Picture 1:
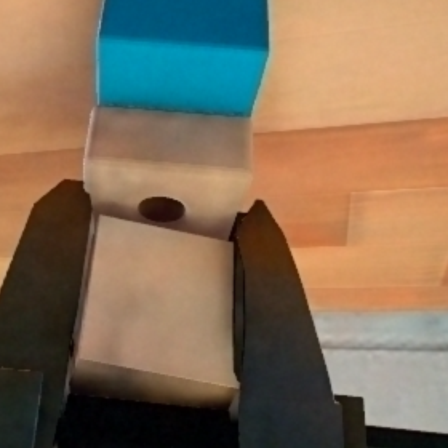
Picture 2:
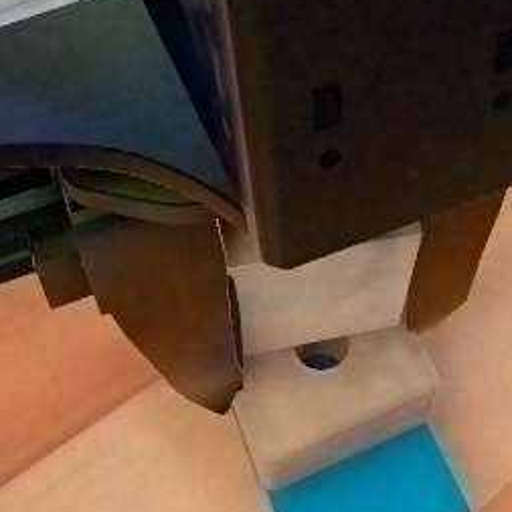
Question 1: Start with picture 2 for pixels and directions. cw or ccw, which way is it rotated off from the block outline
cw

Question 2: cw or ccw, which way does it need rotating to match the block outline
ccw

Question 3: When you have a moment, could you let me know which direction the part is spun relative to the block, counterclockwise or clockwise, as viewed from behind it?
Clockwise

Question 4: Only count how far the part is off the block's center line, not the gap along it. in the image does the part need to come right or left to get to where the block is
right

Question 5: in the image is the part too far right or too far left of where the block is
too far left

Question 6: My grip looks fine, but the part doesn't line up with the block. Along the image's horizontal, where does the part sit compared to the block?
To the left of it.

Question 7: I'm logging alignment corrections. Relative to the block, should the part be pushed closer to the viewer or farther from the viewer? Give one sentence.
It should be pushed closer to the viewer.

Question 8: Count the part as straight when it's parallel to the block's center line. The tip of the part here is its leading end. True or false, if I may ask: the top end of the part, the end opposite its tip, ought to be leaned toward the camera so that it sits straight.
False

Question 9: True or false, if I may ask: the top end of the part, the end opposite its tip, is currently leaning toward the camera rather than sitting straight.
True

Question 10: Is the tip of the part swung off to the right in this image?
No.

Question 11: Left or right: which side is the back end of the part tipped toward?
Right

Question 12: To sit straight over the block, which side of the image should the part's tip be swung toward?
Right
